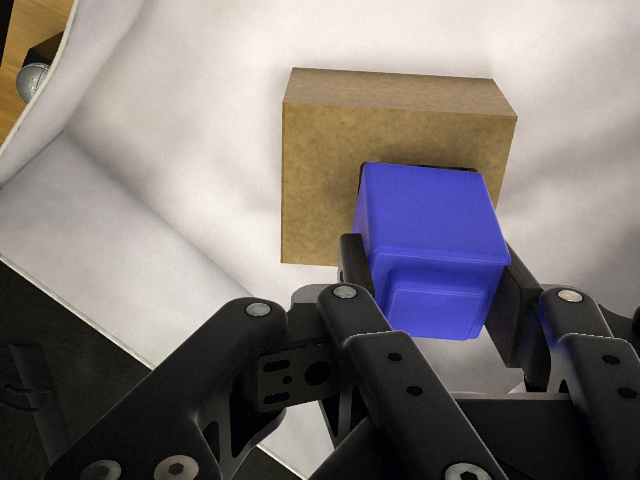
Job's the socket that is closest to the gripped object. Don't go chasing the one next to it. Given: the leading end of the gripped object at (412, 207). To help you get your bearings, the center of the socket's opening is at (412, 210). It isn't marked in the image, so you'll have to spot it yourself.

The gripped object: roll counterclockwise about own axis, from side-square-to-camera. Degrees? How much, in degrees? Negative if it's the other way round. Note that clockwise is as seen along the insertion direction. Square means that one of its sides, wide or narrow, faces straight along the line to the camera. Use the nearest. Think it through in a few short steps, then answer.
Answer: Across its leading end, its midline runs from (356, 201) to (468, 212)
Square to the camera, that would run from (356, 217) to (470, 196)
So it's rolled about 20° clockwise
So: -20

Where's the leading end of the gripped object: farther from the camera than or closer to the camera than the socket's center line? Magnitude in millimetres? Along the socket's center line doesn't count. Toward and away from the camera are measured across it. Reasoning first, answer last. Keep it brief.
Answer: Leading end at (412, 207), socket at (412, 210)
Gap along the axis ≈ 4.9 mm
Pushed straight in, it lands at (411, 199)
Its miss has a component of 11.2 px closer to the camera
Scale that way ≈ 2.69 px/mm
Offset = 11.2 / 2.69 = 4.2 mm
So: 4.2 mm closer

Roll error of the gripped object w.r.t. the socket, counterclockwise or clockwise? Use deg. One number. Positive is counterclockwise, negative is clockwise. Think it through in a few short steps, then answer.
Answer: Across its leading end, its midline runs from (356, 201) to (468, 212)
Matched to the socket, that would run from (356, 204) to (469, 209)
So it's rolled about 4° clockwise
So: -4

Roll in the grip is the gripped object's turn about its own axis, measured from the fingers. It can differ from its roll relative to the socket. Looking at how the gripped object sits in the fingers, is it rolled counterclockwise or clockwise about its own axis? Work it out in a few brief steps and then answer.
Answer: Across its leading end, its midline runs from (356, 201) to (468, 212)
Square in the fingers, that would run from (356, 205) to (469, 209)
So it's rolled about 4° clockwise
So: clockwise

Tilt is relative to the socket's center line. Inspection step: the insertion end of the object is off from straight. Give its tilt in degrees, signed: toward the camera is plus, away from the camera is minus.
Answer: 9°
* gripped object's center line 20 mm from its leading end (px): (420, 249)
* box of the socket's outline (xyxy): [352, 161, 479, 255]
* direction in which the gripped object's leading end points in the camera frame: [0.01, -0.66, 0.76]
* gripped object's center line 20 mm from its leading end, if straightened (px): (419, 241)
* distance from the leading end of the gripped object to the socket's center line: 4.2 mm
